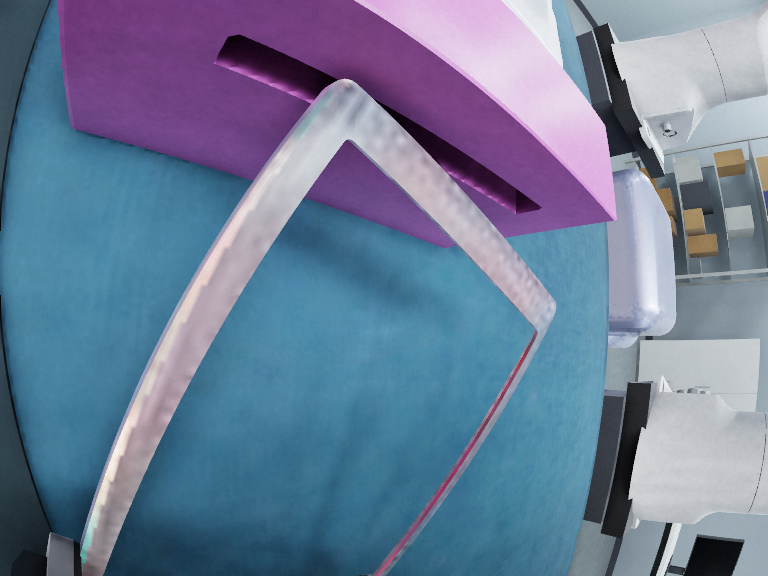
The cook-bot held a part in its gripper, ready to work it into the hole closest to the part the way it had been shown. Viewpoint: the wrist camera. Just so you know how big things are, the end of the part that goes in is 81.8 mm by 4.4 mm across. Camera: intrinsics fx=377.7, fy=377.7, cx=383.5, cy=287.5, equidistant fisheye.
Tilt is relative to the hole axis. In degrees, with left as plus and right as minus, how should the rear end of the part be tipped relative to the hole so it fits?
-25°
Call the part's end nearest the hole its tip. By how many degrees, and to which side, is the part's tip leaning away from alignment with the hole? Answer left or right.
25 degrees, right
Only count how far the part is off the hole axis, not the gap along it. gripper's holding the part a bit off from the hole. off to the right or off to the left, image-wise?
to the right
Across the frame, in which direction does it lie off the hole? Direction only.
right
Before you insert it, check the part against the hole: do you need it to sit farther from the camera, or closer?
Closer
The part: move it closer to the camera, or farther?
Closer
